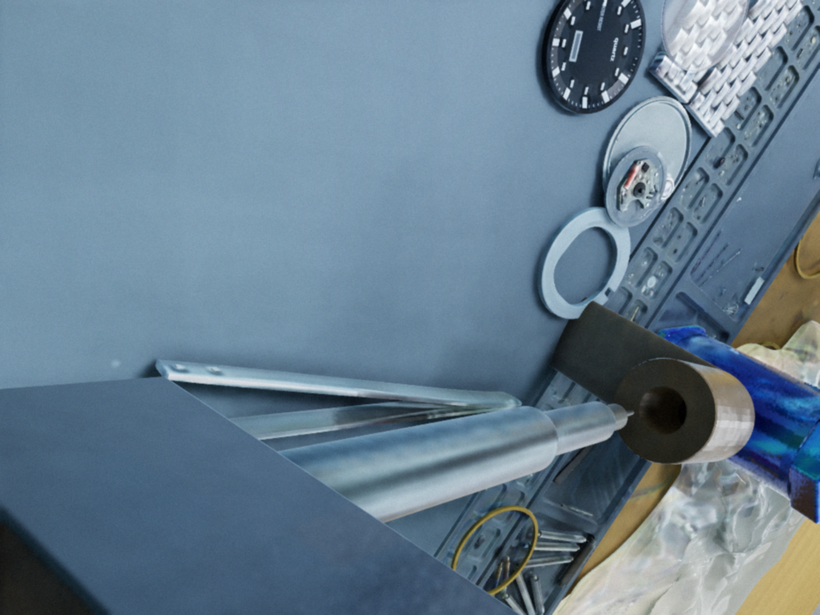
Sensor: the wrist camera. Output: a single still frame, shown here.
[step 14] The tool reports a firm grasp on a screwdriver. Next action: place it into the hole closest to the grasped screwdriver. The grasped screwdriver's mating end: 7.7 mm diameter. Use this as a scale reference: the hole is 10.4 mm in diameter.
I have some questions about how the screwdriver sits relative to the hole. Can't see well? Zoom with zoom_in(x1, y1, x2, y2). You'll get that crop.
zoom_in(510, 330, 700, 520)
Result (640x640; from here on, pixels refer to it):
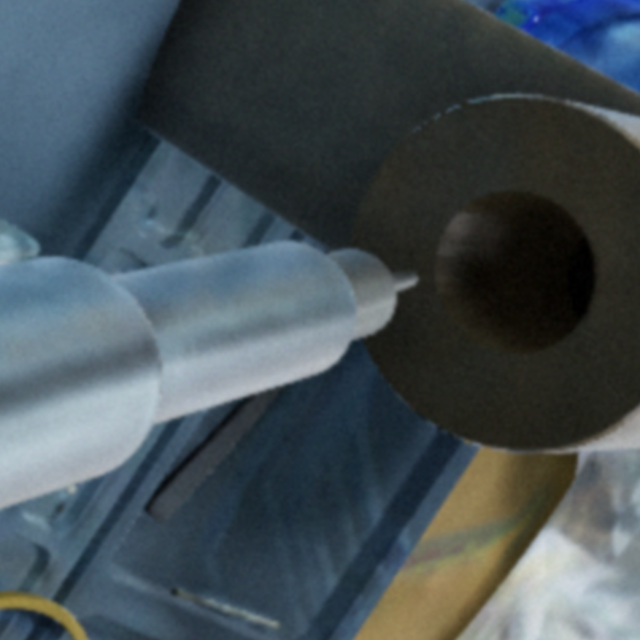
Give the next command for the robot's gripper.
Tilt the screwdriver's back end 7° toward the top of the picture, pivoting on its leading end. Shift the screwdriver 3.9 mm to the near side. Then slide it straight in.
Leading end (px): x=410, y=278
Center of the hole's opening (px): x=513, y=272
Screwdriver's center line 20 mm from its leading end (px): x=281, y=311
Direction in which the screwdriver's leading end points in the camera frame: [0.59, 0.01, 0.81]
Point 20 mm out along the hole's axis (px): x=389, y=261
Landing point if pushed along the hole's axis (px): x=454, y=281
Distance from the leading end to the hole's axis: 4.0 mm
